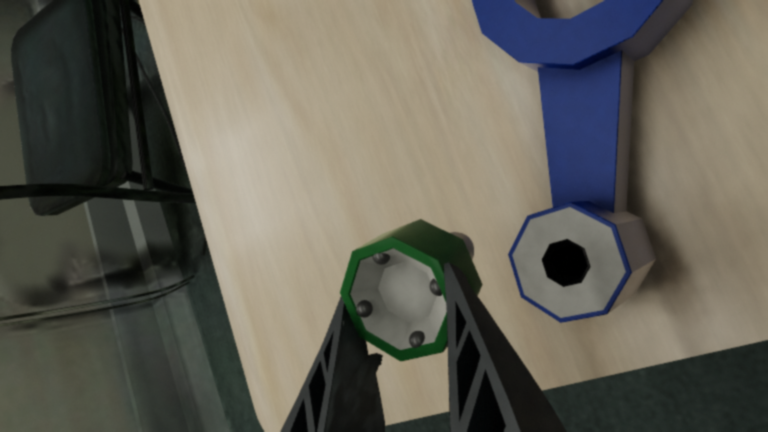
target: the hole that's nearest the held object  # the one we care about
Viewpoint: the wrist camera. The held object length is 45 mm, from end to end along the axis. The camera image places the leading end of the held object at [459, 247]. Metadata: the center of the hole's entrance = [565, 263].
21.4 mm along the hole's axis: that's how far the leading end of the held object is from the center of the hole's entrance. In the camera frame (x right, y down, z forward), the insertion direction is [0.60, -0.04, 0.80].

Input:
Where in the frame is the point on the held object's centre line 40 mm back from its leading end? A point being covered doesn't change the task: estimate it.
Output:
[405, 293]

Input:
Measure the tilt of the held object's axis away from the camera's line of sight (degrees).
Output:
26 deg

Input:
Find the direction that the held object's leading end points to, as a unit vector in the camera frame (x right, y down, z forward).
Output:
[0.46, -0.24, 0.85]

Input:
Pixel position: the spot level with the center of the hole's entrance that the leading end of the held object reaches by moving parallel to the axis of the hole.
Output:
[489, 241]

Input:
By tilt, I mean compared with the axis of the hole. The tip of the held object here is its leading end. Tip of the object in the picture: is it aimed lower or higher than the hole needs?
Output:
higher

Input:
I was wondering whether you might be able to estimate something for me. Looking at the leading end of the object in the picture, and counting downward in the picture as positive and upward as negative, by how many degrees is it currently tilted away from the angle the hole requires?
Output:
-13°

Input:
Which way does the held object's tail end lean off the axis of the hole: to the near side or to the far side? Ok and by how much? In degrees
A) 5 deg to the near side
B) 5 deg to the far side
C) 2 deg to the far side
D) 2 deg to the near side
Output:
A

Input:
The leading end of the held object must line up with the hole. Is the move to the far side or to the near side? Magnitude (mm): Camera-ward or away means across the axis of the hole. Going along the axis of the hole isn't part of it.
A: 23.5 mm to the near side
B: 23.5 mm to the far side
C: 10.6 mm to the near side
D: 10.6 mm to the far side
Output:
A
